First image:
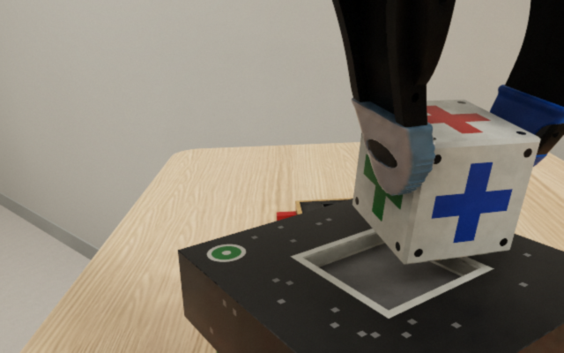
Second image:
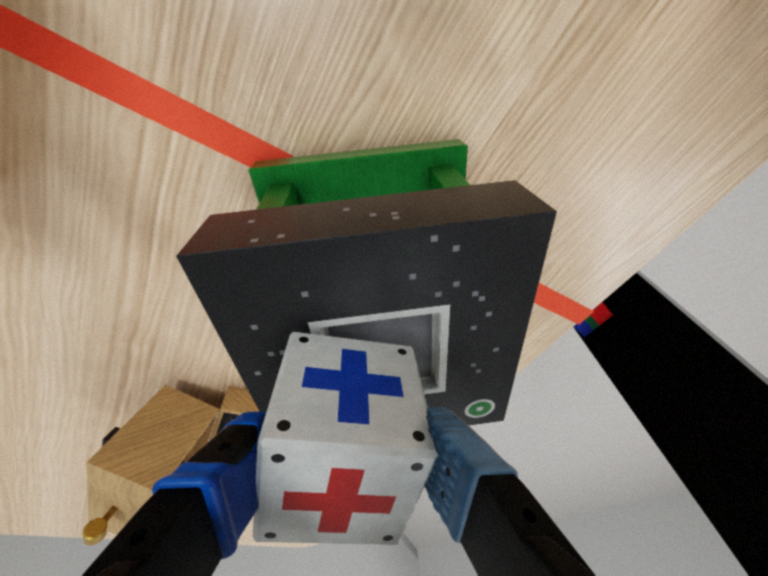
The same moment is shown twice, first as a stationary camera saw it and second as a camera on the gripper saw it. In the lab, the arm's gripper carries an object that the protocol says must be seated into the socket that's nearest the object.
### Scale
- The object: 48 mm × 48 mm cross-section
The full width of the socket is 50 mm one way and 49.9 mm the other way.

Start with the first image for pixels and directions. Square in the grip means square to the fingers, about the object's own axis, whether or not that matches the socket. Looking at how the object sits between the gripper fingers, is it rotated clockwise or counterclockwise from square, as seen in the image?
Clockwise
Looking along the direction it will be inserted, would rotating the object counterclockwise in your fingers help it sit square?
Yes
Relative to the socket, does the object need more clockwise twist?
No.
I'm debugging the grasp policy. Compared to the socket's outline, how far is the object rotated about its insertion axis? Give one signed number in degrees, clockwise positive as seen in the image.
17°
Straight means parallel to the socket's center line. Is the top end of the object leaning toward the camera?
Yes
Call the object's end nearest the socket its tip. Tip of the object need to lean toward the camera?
Yes
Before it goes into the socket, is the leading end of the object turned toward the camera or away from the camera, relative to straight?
away
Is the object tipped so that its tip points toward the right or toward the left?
Its tip points toward the left.
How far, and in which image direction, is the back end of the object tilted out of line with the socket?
6° to the right
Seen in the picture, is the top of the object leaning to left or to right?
right
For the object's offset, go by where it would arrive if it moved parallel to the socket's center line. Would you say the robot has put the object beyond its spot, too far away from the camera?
Yes
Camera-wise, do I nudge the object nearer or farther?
nearer
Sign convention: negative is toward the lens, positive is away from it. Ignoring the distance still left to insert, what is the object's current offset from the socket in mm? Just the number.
11.3
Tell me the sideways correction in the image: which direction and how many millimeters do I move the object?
Left, 14.5 mm
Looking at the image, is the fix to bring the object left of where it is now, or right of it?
The fix is to bring it left.
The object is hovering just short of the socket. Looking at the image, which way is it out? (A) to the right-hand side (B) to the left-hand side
A
